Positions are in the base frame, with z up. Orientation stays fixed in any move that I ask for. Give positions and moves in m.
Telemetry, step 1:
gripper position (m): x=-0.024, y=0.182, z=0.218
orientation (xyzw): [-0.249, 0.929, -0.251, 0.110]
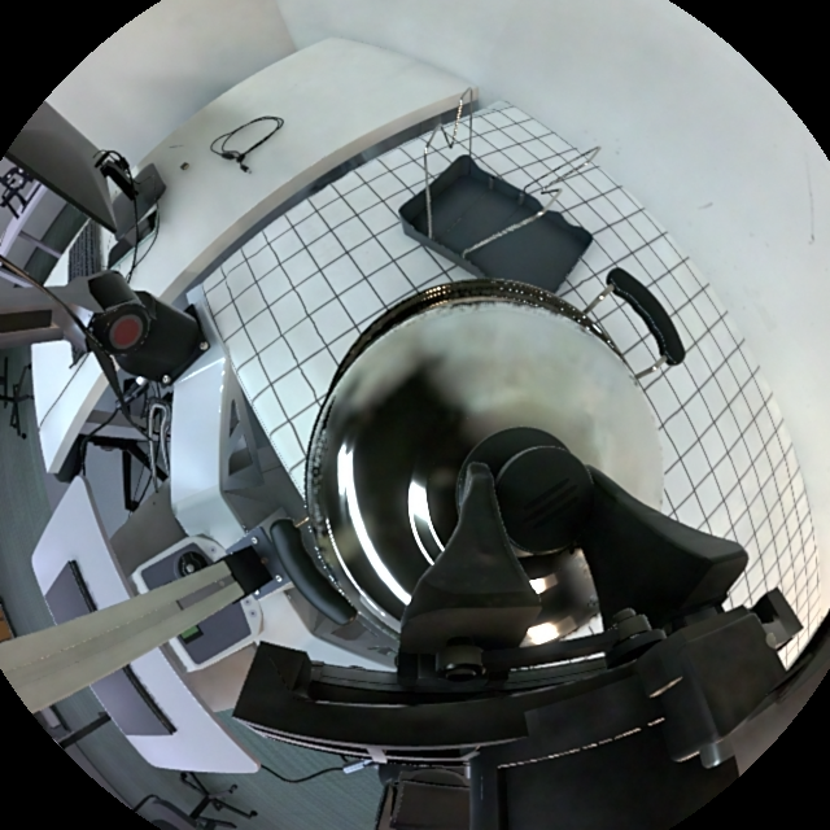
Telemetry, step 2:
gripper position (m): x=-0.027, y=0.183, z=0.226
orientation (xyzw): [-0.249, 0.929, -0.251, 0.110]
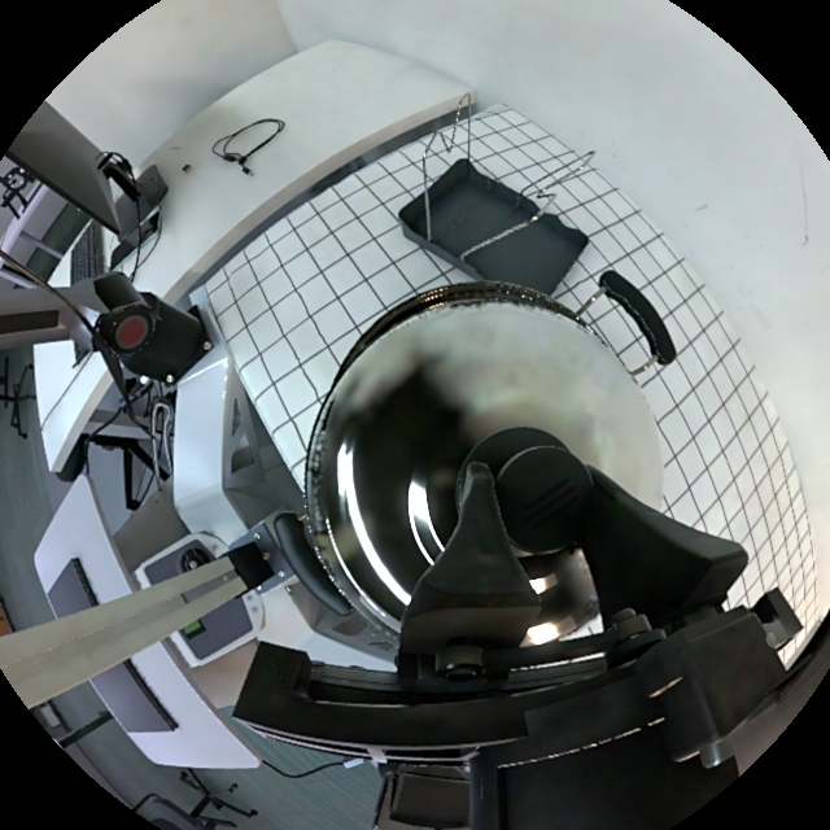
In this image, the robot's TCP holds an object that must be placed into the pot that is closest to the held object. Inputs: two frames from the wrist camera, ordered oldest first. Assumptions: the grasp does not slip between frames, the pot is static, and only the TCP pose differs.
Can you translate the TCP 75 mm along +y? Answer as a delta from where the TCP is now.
x=0.000, y=0.075, z=0.000
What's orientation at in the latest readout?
[-0.249, 0.929, -0.251, 0.110]
